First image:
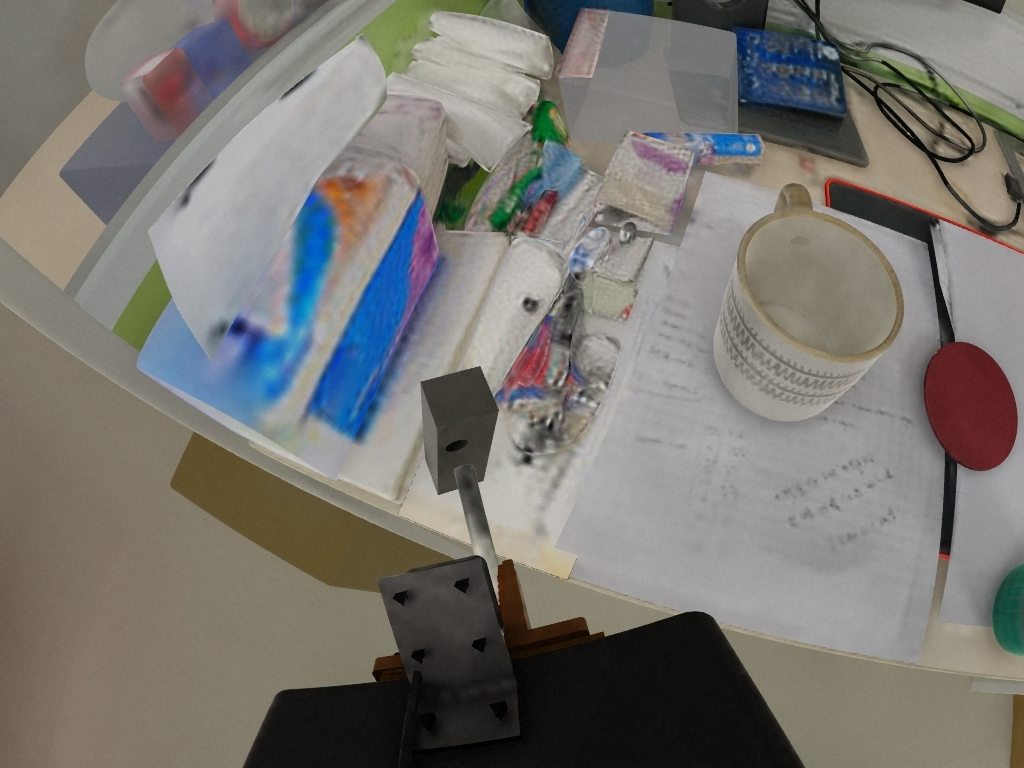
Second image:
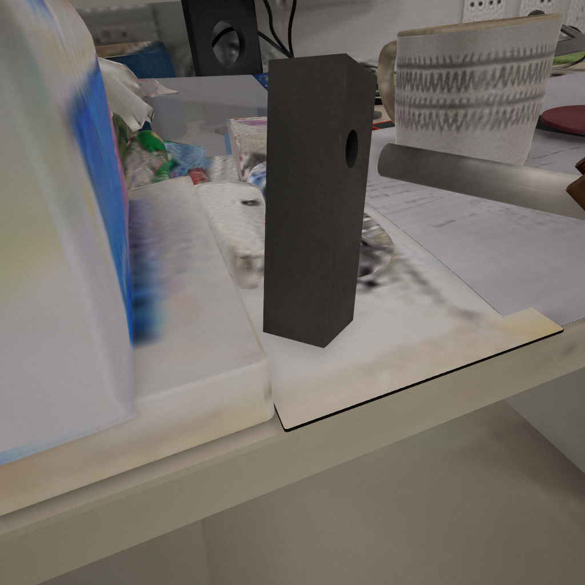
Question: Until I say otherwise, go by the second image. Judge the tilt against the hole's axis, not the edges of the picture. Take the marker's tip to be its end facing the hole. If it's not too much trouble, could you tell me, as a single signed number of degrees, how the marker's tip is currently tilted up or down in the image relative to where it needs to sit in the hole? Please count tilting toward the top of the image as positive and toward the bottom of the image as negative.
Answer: +8°
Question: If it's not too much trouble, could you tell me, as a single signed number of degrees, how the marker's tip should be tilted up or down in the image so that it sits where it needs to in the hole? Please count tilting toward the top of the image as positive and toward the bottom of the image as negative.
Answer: -8°
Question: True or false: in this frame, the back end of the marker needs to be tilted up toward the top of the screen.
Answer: True
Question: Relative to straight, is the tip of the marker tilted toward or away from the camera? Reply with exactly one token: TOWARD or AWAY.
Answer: AWAY
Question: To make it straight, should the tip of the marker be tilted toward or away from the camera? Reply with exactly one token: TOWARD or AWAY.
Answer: TOWARD
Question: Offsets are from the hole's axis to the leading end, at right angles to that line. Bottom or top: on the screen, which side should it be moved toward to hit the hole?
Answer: top
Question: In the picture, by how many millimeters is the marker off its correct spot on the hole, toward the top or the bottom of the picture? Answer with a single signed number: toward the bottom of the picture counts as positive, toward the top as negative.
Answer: +2 mm
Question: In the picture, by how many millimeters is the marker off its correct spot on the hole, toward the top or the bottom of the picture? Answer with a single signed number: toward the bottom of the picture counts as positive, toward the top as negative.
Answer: +2 mm
